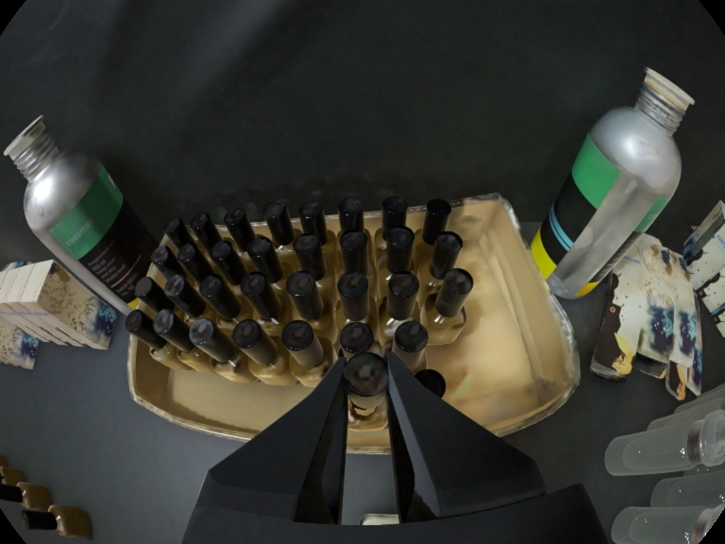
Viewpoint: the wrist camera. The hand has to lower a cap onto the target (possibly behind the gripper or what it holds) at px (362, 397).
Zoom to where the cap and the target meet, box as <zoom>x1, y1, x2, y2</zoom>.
<zoom>320, 330, 420, 430</zoom>
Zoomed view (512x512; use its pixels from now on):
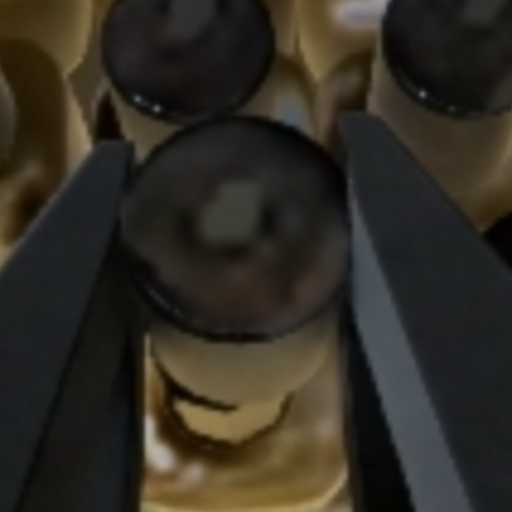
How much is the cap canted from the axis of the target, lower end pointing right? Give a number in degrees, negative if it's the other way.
-1.0
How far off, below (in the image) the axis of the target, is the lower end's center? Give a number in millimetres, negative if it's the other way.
-2.0
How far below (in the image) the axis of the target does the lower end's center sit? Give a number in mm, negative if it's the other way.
-2.0
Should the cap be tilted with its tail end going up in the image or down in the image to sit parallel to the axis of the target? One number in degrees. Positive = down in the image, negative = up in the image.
1.1
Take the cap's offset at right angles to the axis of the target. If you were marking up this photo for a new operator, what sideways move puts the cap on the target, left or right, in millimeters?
Left, 2.1 mm
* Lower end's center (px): (242, 314)
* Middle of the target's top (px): (218, 344)
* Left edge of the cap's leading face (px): (145, 314)
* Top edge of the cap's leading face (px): (241, 223)
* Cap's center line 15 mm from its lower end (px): (240, 273)
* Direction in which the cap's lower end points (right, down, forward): [0.02, 0.56, 0.83]
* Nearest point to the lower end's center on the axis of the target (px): (216, 338)
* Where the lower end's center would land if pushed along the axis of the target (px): (243, 321)
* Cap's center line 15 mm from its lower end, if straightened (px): (237, 277)
